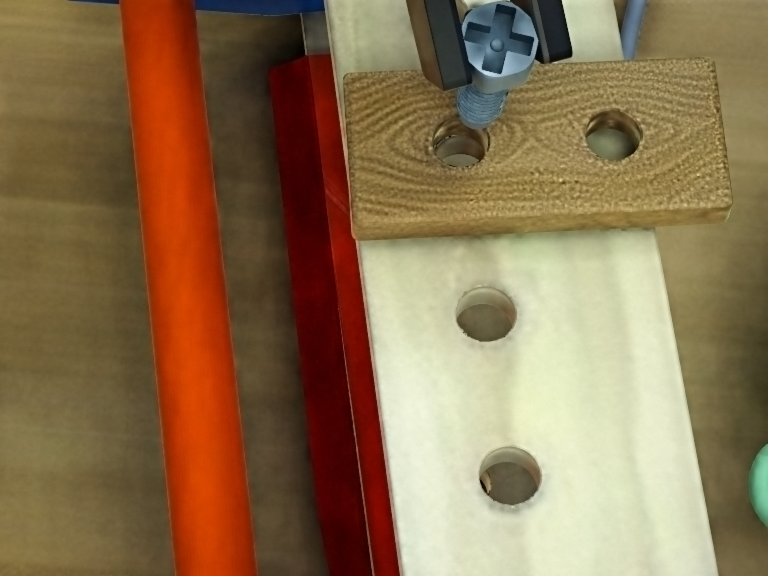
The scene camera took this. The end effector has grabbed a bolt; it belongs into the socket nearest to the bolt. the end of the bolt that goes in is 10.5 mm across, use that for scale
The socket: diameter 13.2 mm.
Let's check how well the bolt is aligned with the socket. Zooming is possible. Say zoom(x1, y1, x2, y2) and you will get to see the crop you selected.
zoom(370, 10, 580, 220)
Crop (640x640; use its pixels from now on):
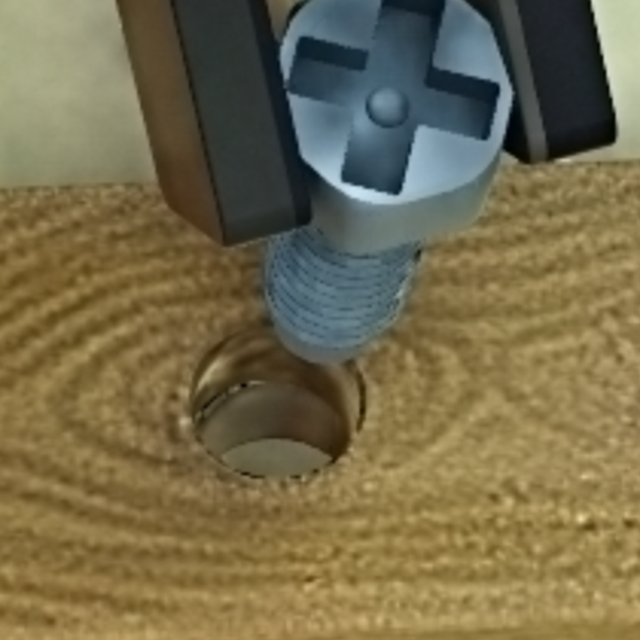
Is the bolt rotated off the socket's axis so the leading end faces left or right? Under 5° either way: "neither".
neither
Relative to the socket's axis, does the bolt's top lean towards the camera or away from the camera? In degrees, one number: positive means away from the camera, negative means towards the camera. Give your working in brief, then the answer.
If it were straight, the bolt would be seen about 28° from end-on
It's seen about 19° from end-on
Its top leans 28 - 19 = 9° towards the camera, so its leading end points away from the camera
So: -9
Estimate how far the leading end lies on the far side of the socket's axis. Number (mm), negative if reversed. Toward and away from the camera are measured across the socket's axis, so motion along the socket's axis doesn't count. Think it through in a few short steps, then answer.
Leading end at (324, 315), socket at (274, 398)
Gap along the axis ≈ 4.6 mm
Pushed straight in, it lands at (321, 342)
Its miss has a component of 60.2 px away from the camera
Scale that way ≈ 11.47 px/mm
Offset = 60.2 / 11.47 = 5.2 mm
So: +5.2
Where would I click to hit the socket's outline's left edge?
(189, 388)
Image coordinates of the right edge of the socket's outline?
(360, 407)
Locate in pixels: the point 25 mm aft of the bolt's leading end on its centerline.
(356, 211)
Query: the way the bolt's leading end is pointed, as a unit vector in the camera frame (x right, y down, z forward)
[-0.06, 0.24, 0.97]
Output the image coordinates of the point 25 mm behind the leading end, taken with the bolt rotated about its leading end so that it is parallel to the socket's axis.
(343, 157)
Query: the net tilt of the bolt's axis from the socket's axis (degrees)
10
